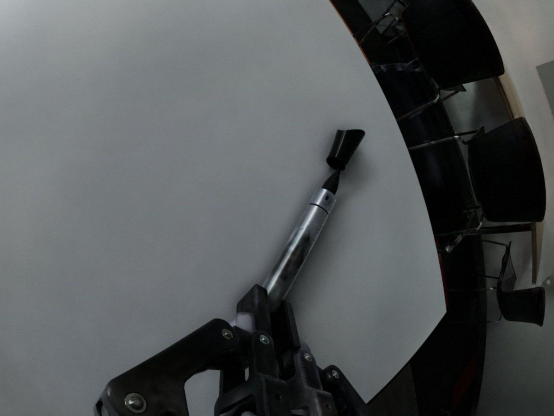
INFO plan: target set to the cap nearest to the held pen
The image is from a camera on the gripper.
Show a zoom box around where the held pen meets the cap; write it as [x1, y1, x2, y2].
[280, 120, 380, 220]
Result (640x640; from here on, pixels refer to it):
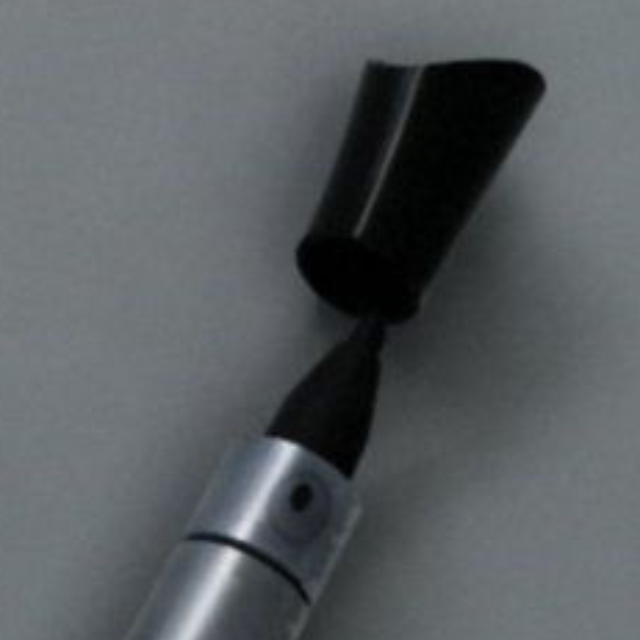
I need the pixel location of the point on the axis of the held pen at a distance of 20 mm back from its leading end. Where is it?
[309, 452]
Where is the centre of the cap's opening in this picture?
[357, 279]
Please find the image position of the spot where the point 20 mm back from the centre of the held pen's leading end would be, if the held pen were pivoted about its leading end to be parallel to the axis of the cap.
[305, 451]
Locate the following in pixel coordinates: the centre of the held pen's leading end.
[379, 312]
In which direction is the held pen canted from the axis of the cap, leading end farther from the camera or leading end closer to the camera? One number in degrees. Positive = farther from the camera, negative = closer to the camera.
1
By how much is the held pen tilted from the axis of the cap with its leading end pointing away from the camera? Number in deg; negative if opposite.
1
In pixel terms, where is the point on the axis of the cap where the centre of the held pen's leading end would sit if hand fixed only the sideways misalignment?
[347, 296]
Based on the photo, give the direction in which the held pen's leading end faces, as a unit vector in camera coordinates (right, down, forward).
[0.49, -0.82, 0.31]
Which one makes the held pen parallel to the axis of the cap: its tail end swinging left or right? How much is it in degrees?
1° left
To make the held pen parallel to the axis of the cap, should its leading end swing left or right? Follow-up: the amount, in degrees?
1° right
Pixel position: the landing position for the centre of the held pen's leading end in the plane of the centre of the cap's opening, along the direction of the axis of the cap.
[389, 295]
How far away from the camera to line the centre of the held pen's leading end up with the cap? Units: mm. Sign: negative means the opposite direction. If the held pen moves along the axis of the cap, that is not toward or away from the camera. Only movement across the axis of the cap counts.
0
